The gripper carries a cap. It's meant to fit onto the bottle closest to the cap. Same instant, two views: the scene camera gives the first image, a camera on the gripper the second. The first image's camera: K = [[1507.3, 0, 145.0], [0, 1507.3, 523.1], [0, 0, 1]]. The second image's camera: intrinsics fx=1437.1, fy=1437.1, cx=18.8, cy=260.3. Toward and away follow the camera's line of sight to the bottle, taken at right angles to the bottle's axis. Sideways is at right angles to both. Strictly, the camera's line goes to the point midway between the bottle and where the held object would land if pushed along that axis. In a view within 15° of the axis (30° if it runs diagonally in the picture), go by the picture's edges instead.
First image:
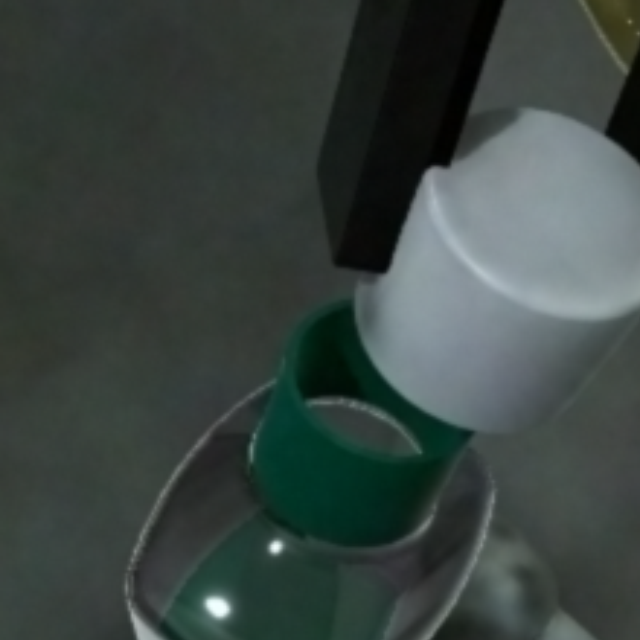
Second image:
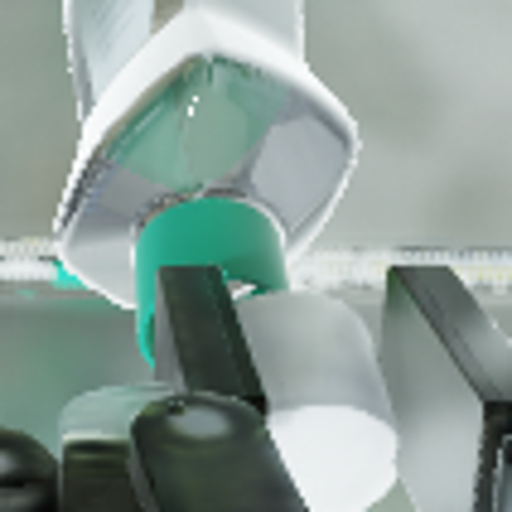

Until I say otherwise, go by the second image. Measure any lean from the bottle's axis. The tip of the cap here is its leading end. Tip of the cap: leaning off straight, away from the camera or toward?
Toward
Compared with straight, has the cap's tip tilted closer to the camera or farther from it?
Closer to the camera.
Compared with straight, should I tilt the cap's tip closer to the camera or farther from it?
Farther from the camera.
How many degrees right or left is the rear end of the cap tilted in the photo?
4.3° right.
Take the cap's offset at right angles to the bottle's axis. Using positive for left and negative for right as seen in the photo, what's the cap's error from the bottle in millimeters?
-6.8 mm
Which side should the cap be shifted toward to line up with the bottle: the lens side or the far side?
the far side
